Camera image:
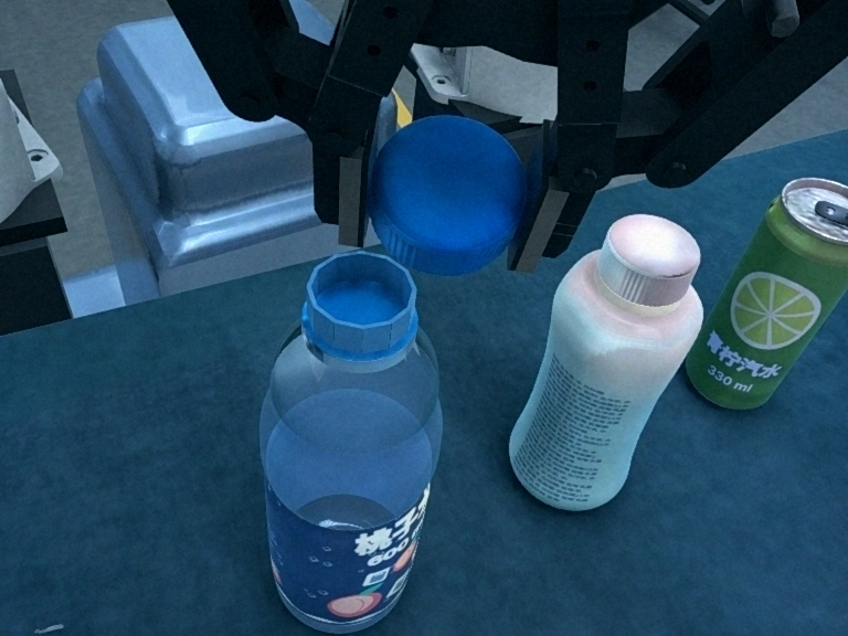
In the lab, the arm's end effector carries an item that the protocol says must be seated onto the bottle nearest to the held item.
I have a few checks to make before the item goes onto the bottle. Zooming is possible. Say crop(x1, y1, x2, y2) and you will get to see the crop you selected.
crop(150, 140, 610, 600)
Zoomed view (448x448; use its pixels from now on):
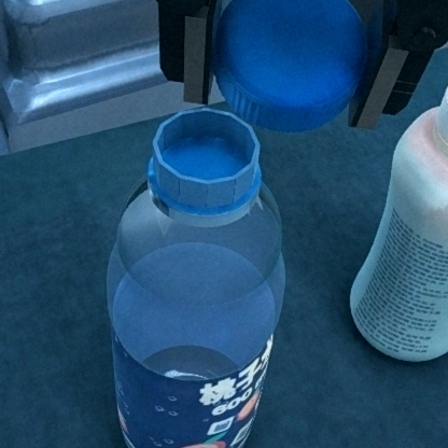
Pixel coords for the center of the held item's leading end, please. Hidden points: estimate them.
(286, 65)
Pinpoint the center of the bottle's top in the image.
(206, 144)
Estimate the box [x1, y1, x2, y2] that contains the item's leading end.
[213, 2, 358, 133]
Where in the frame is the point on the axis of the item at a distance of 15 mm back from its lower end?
(293, 38)
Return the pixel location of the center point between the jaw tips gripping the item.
(284, 78)
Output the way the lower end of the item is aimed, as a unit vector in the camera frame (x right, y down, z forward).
[-0.09, 0.33, 0.94]
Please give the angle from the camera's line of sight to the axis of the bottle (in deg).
45°
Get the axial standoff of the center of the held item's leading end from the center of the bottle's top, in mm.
42.2 mm
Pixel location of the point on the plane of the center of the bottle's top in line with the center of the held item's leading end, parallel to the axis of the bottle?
(270, 170)
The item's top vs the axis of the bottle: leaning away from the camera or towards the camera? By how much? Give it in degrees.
towards, 24°
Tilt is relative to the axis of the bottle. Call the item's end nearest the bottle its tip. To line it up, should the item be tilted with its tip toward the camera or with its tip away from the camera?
Tilt it 24° with its tip toward the camera.
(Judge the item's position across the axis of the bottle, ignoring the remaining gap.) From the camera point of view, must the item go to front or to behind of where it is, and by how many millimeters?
To behind, 8.5 mm
